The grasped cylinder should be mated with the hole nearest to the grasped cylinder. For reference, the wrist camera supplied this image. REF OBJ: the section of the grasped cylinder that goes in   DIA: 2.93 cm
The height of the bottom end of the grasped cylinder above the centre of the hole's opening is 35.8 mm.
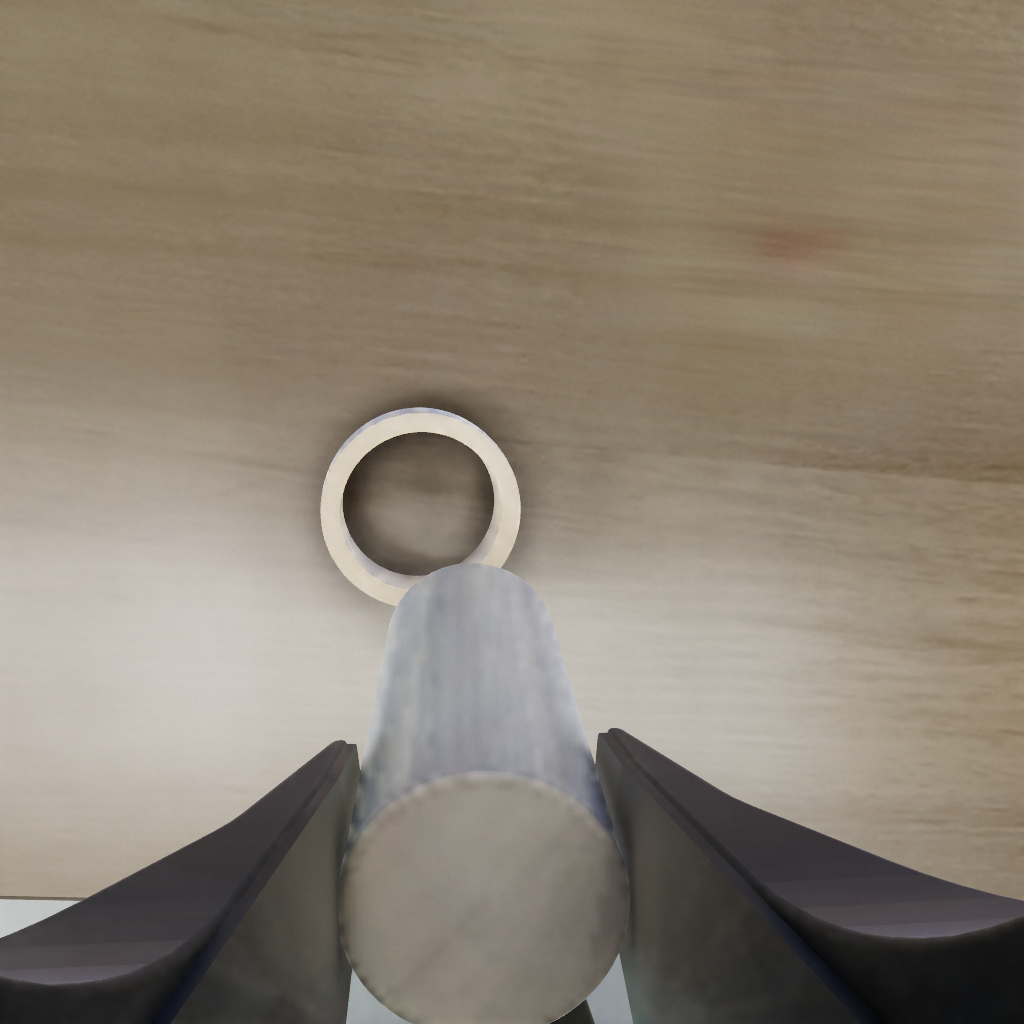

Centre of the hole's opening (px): (421, 512)
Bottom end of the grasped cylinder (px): (471, 643)
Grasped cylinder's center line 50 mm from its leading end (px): (477, 756)
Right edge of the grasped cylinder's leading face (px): (554, 642)
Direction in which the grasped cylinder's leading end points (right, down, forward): [-0.05, -0.19, 0.98]
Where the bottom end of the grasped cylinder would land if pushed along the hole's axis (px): (455, 596)
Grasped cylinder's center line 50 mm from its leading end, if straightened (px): (504, 743)

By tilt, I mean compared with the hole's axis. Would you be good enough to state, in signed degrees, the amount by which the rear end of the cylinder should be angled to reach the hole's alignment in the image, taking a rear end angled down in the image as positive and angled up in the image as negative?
-2°

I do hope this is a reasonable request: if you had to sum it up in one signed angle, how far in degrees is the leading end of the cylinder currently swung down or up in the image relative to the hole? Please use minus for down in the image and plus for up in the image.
+2°

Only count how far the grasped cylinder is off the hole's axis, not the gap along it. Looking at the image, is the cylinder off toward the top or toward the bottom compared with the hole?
It's off toward the bottom of the image.

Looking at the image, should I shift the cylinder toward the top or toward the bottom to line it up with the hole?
Shift it toward the top of the image.

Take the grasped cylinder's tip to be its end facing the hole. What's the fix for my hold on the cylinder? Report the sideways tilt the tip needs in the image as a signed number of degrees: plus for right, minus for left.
-4°

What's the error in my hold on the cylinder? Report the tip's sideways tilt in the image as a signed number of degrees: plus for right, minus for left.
4°
